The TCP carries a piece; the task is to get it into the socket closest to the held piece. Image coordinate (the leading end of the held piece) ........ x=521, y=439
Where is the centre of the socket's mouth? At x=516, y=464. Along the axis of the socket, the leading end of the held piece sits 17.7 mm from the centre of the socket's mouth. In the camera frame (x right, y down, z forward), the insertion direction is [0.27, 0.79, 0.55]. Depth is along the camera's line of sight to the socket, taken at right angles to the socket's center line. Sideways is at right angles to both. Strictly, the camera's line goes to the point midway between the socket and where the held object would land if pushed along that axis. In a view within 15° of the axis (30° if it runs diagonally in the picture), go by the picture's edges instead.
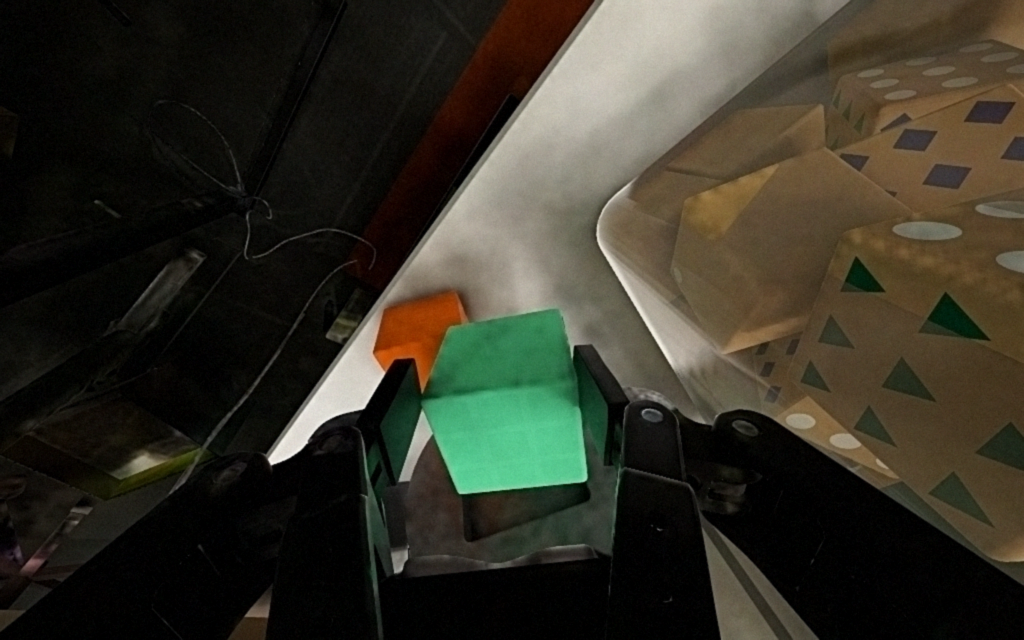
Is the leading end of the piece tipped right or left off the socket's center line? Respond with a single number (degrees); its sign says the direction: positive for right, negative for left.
-5.0

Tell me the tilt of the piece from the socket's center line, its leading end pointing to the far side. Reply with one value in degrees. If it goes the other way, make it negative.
-3.8

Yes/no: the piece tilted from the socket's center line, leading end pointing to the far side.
No

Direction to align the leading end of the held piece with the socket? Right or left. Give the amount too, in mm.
Left, 7.9 mm

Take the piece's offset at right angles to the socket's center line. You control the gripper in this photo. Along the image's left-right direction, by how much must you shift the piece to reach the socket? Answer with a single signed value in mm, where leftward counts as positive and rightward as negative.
+7.9 mm

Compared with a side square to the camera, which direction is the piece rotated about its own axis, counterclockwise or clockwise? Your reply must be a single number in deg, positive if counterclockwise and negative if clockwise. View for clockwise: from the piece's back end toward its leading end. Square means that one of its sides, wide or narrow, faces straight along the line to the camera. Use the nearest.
-13.9

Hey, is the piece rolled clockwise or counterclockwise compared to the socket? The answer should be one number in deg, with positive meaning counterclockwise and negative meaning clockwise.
-11.6

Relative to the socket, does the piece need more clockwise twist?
No.

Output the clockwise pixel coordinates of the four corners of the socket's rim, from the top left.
x=458, y=438, x=554, y=404, x=593, y=499, x=463, y=544

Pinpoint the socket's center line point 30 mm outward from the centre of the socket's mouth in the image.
x=500, y=432

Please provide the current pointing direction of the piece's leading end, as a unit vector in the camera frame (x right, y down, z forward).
[0.21, 0.85, 0.48]

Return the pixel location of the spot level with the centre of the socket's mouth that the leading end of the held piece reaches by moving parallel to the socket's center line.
x=529, y=457
